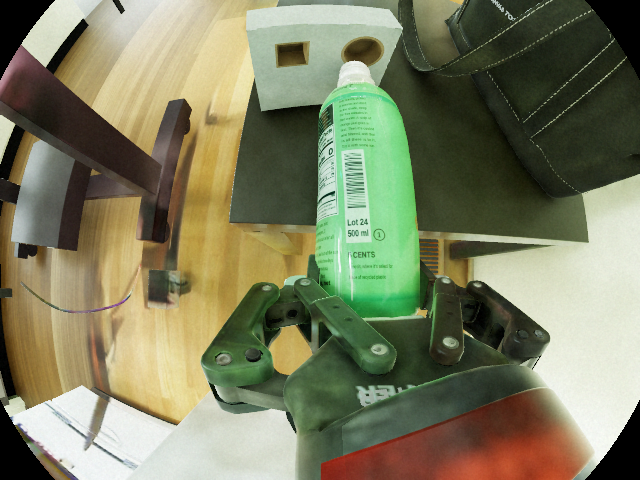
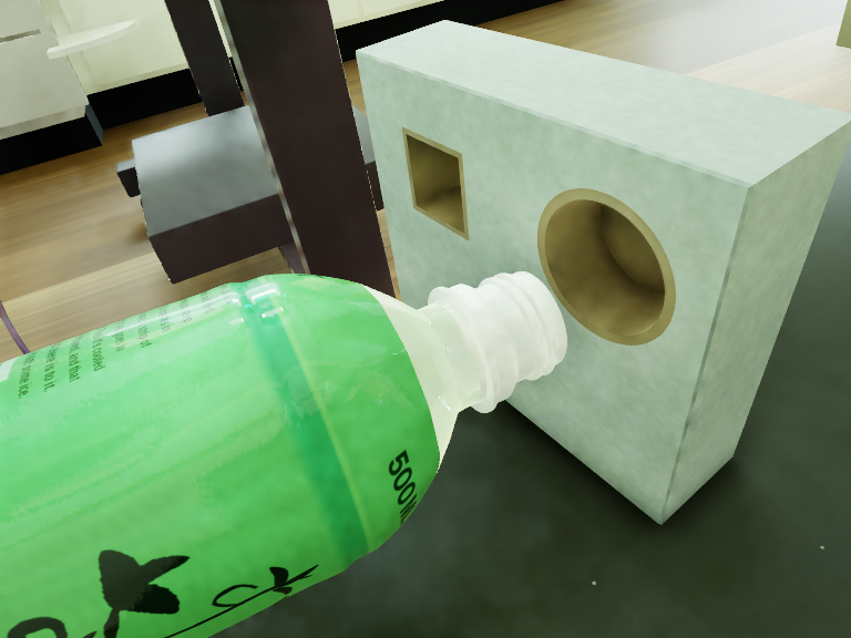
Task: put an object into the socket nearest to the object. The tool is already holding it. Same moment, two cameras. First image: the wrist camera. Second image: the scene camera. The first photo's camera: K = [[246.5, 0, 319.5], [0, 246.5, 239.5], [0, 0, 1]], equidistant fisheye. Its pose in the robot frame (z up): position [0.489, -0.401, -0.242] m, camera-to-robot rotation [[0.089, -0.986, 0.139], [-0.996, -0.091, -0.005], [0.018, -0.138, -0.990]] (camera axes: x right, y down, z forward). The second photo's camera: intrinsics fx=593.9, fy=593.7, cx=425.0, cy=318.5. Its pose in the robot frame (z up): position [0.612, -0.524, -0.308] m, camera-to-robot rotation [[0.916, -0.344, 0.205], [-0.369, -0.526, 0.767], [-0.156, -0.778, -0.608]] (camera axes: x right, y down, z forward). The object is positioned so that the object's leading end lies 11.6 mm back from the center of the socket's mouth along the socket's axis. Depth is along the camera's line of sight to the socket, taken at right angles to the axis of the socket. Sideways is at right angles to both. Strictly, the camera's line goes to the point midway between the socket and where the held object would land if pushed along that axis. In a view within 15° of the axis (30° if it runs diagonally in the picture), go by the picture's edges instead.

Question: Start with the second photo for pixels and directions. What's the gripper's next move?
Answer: Tilt the object's tail end 9.0° toward the bottom of the picture and 5.5° to the near side, pivoting on its leading end. Shift the object 15.7 mm to the near side. Then push it straight in.
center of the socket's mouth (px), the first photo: (362, 52)
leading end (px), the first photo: (354, 70)
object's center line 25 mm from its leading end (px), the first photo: (356, 88)
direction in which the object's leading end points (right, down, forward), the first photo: [0.01, -0.98, 0.17]
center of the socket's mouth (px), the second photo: (599, 270)
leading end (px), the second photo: (537, 317)
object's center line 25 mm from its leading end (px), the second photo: (450, 354)
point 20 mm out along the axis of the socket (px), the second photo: (539, 309)
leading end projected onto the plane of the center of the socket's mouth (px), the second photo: (569, 296)
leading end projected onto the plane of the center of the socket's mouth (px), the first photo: (351, 62)
